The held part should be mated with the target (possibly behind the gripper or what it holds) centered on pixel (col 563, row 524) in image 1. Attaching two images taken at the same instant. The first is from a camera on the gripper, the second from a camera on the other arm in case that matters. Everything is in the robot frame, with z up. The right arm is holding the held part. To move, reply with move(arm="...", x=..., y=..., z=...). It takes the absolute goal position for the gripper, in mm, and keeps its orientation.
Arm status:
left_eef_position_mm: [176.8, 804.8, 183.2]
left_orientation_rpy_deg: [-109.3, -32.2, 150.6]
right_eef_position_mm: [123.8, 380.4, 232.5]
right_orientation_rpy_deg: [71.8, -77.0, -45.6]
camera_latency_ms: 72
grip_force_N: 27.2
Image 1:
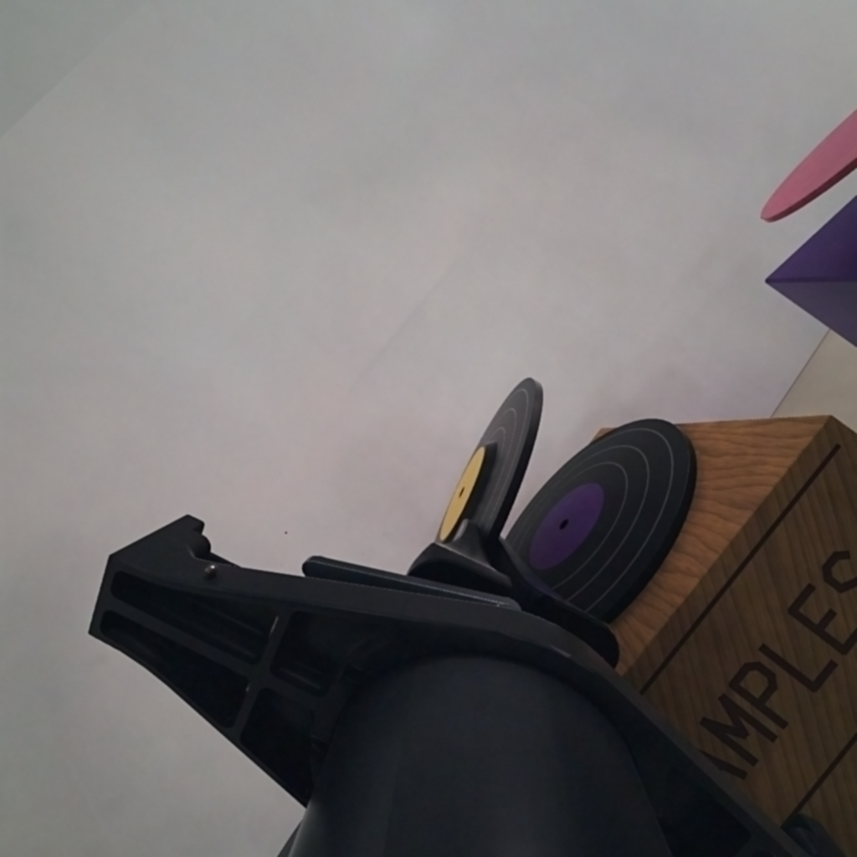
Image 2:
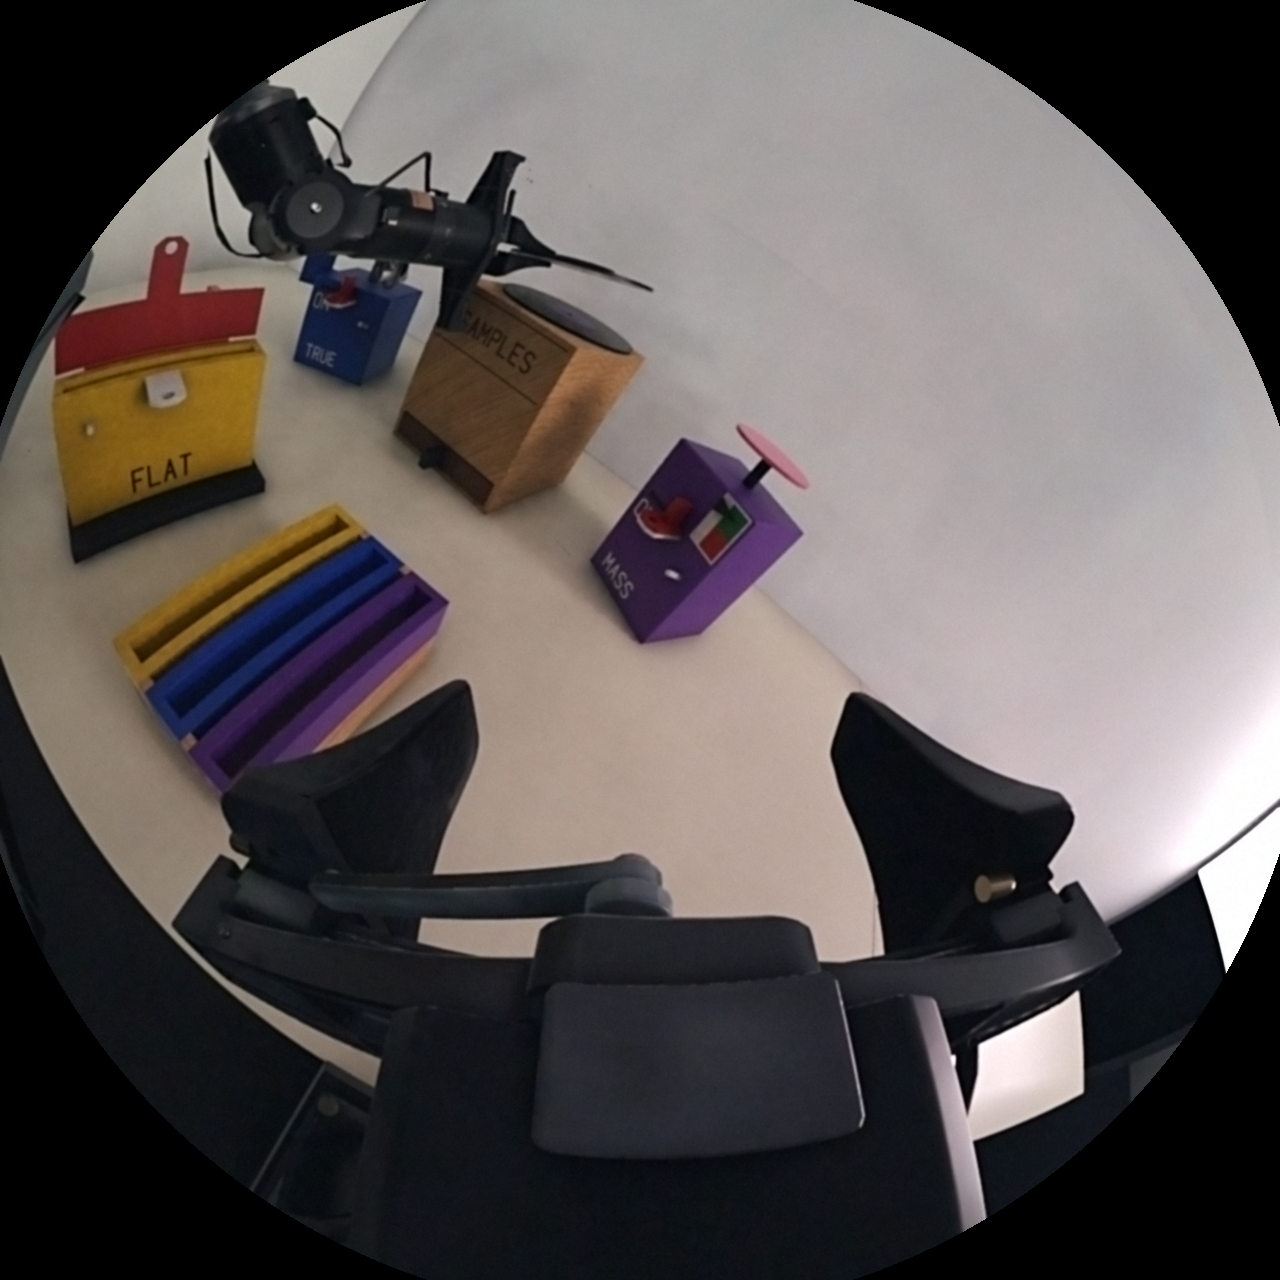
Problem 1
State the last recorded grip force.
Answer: 27.2 N
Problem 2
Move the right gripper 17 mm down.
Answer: move(arm="right", x=123.8, y=380.4, z=215.5)
